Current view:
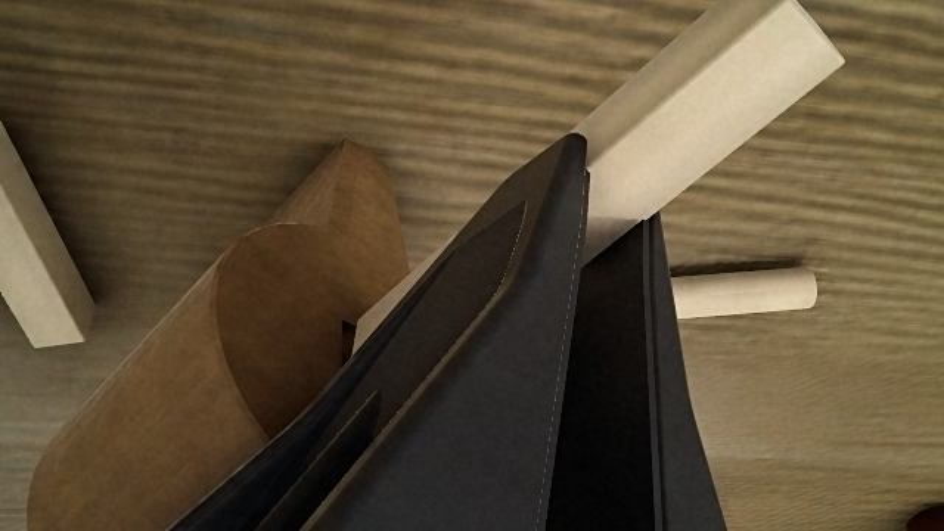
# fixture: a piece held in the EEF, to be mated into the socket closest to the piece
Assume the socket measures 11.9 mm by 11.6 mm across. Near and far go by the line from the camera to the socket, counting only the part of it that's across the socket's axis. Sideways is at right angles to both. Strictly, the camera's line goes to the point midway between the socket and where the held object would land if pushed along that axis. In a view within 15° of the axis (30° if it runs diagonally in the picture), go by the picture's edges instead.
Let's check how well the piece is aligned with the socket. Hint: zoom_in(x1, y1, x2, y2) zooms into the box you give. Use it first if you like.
zoom_in(240, 250, 460, 470)
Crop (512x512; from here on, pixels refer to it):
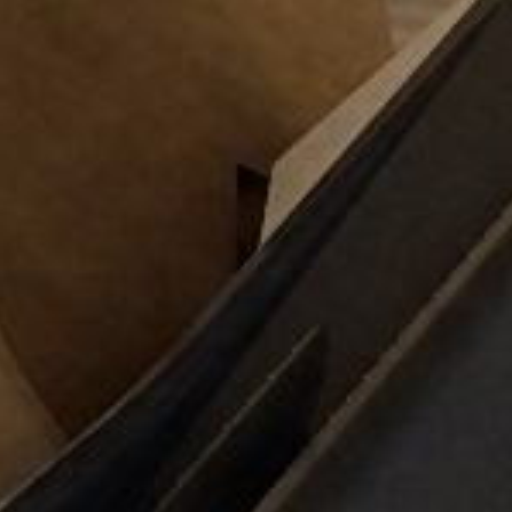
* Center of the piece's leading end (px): (329, 264)
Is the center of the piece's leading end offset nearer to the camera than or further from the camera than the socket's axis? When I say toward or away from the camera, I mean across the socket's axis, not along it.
Nearer
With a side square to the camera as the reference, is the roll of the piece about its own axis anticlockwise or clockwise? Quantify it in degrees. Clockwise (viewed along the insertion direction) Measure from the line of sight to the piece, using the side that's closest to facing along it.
Anticlockwise, 28°
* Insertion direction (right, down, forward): [-0.67, 0.59, 0.44]
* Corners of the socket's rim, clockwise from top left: (236, 160), (383, 238), (393, 385), (235, 310)
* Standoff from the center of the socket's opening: 2.3 mm
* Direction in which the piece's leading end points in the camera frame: [-0.68, 0.58, 0.43]
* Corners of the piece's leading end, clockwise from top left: (271, 161), (401, 249), (390, 372), (250, 282)
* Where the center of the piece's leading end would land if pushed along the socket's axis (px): (305, 285)
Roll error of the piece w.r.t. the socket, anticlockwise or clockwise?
Clockwise
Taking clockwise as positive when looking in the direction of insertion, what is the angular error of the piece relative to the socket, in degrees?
8°
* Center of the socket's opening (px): (313, 272)
